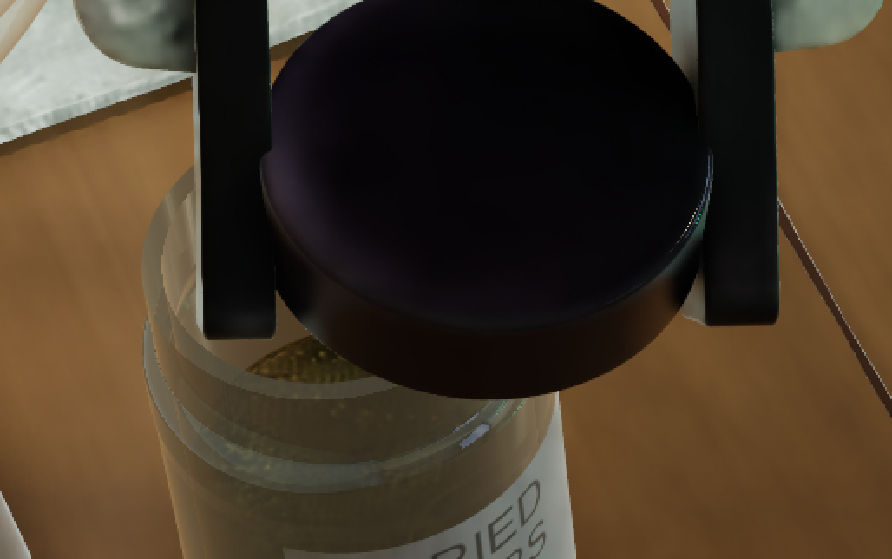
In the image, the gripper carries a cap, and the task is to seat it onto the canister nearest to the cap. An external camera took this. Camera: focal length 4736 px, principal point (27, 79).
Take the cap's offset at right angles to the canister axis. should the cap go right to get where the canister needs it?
no

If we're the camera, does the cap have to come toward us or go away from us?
away from us

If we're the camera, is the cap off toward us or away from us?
toward us

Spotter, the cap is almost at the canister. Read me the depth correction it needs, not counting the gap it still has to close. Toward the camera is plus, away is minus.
-3.2 mm

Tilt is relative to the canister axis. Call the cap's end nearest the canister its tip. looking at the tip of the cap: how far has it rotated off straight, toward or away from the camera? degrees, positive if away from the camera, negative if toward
+5°

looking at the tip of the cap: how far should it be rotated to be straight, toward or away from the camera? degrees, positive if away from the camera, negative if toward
-5°

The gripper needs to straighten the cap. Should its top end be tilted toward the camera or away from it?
away

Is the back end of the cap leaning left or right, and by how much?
Right, 7°

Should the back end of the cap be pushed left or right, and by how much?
Left, 7°

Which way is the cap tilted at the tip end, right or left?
Left
